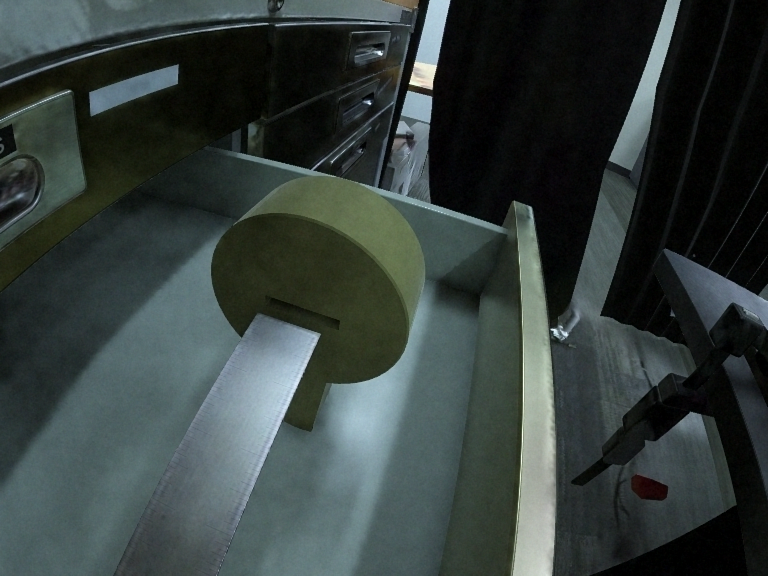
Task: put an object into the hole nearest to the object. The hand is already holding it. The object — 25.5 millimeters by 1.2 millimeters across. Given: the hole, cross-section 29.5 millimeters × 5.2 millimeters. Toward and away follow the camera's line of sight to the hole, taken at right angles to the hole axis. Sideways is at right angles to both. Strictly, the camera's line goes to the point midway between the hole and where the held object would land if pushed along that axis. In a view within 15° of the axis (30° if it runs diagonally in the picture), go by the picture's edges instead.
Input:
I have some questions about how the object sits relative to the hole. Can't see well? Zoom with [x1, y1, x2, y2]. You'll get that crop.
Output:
[80, 196, 460, 576]
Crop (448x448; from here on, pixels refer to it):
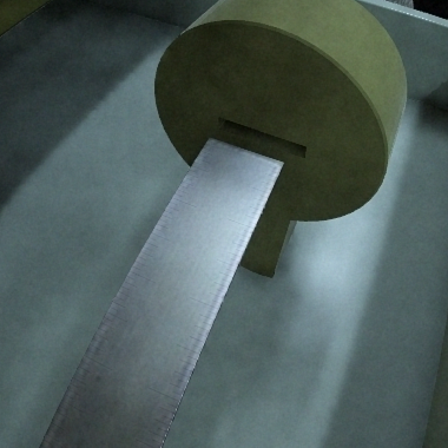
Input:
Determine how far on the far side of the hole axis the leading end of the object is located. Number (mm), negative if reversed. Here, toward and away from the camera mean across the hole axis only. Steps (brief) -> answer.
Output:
Leading end at (246, 150), hole at (260, 137)
Gap along the axis ≈ 3.4 mm
Pushed straight in, it lands at (250, 143)
Its miss has a component of 10.6 px further from the camera
Scale that way ≈ 2.08 px/mm
Offset = 10.6 / 2.08 = 5.1 mm
Answer: 5.1
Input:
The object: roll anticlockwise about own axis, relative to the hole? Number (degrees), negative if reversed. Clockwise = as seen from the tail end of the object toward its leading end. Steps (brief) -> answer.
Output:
Across its leading end, its midline runs from (209, 137) to (284, 163)
Matched to the hole, that would run from (209, 138) to (284, 162)
So it's rolled about 2° clockwise
Answer: -2
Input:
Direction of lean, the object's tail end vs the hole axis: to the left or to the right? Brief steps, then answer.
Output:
Leading end at (246, 150)
50 mm back along its center line: (174, 287)
If it were straight, that would be at (166, 281)
The difference has a component of 9.9 px to the right
At about 4.02 px/mm, that's 9.9 / 4.02 = 2.5 mm
Its tail end leans asin(2.5 / 50) = 3° that way, so its leading end points to the left
Answer: Right
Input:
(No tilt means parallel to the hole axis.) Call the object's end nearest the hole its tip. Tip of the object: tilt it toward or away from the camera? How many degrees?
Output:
Away, 2°
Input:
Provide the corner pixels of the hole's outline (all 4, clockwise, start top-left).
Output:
(218, 116), (306, 146), (304, 158), (218, 128)
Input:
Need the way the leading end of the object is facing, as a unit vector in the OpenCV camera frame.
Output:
[0.22, -0.63, 0.74]
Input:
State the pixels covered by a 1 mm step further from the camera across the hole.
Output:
2.1
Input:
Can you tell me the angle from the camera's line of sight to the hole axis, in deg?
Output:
49°
